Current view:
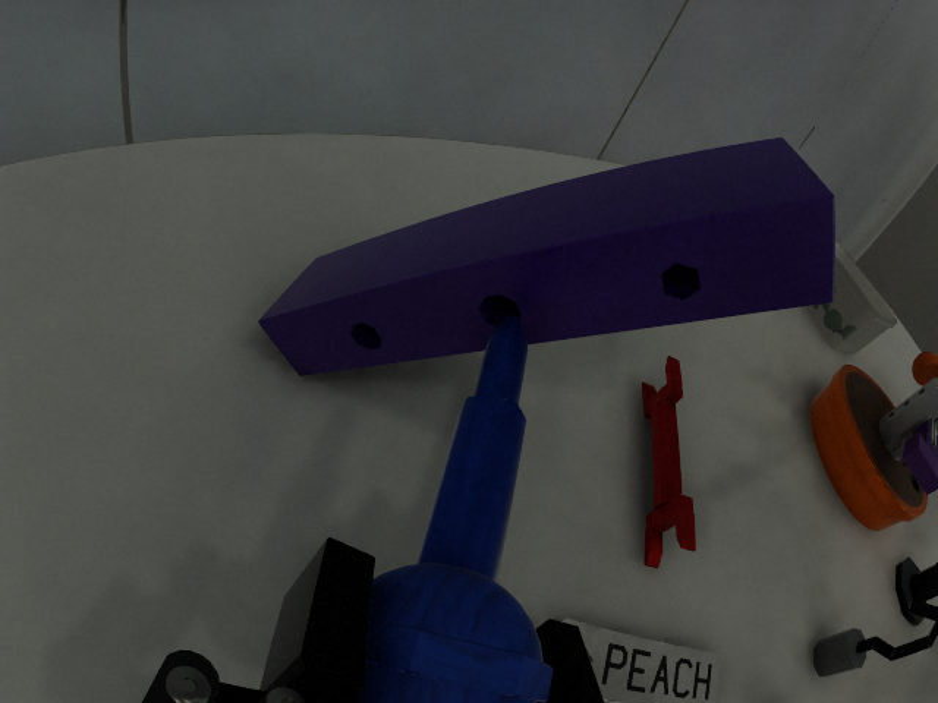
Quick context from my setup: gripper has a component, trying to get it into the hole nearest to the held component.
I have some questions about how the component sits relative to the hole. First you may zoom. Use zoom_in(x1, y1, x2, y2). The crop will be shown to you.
zoom_in(430, 250, 610, 430)
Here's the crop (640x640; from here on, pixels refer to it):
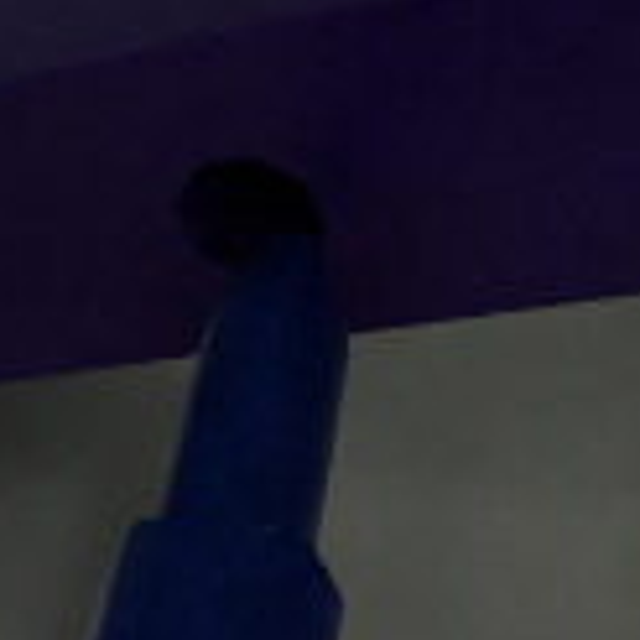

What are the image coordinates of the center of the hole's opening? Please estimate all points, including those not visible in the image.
(250, 218)

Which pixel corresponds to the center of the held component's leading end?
(296, 250)

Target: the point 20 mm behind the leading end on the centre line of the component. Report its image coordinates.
(249, 469)

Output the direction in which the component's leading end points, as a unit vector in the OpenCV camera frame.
[0.21, -0.71, 0.67]

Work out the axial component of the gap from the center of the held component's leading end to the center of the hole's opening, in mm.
4.4

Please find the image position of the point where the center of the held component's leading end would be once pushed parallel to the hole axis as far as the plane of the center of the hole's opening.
(309, 212)

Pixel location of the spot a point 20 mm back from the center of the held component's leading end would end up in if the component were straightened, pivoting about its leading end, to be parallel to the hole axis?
(222, 455)

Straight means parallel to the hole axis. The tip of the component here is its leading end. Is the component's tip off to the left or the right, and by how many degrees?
The left, 5°

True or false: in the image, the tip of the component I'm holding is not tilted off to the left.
False

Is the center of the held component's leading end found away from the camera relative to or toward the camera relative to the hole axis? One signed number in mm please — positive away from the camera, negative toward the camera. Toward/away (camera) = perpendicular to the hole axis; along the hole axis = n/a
-2.6

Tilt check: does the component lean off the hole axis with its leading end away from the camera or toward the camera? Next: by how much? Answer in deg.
1° toward

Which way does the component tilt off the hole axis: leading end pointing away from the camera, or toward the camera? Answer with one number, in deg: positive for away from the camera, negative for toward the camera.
-1

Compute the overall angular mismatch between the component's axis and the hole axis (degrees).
6
